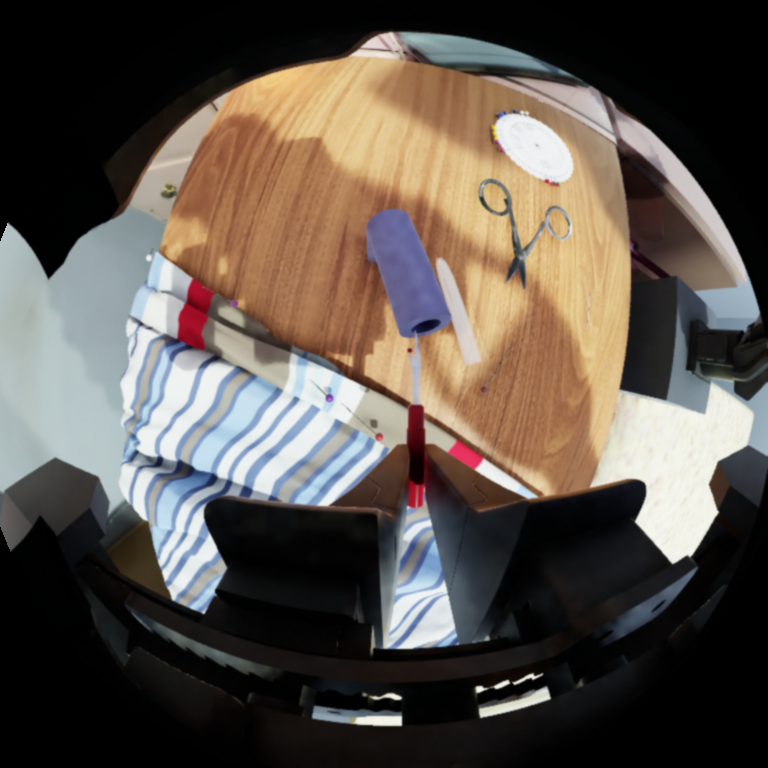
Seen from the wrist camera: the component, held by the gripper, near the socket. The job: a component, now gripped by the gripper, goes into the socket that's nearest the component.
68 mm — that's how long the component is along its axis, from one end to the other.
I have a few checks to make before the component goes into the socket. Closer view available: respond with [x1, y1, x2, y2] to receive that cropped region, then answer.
[350, 300, 460, 410]
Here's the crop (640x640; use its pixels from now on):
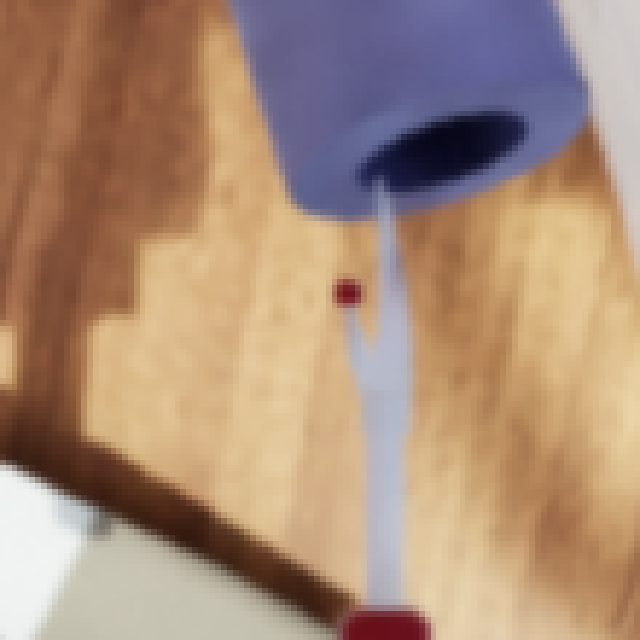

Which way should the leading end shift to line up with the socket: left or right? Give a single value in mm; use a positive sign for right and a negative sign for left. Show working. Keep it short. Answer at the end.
Leading end at (381, 178), socket at (441, 154)
Gap along the axis ≈ 0.7 mm
Pushed straight in, it lands at (378, 168)
Its miss has a component of 64.9 px left
Scale that way ≈ 15.29 px/mm
Offset = 64.9 / 15.29 = 4.2 mm
Answer: 4.2

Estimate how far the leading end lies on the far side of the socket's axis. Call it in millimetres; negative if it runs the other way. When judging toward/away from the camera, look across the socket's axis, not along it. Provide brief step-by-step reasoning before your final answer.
Leading end at (381, 178), socket at (441, 154)
Gap along the axis ≈ 0.7 mm
Pushed straight in, it lands at (378, 168)
Its miss has a component of 5.6 px towards the camera
Scale that way ≈ 5.26 px/mm
Offset = 5.6 / 5.26 = 1.1 mm
Answer: -1.1

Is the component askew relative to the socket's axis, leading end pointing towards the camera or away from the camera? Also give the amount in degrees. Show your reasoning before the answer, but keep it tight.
If it were straight, the component would be seen about 70° from end-on
It's seen about 79° from end-on
Its tail end leans 79 - 70 = 9° away from the camera, so its leading end points towards the camera
Answer: Towards, 9°

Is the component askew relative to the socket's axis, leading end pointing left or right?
Right

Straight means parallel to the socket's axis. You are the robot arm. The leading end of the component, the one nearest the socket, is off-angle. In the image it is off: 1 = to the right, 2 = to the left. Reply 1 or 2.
1
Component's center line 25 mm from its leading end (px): (386, 566)
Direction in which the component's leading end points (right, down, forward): [-0.01, -1.00, 0.01]
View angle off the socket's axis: 70°
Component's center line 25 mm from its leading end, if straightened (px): (495, 547)
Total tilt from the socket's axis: 18°
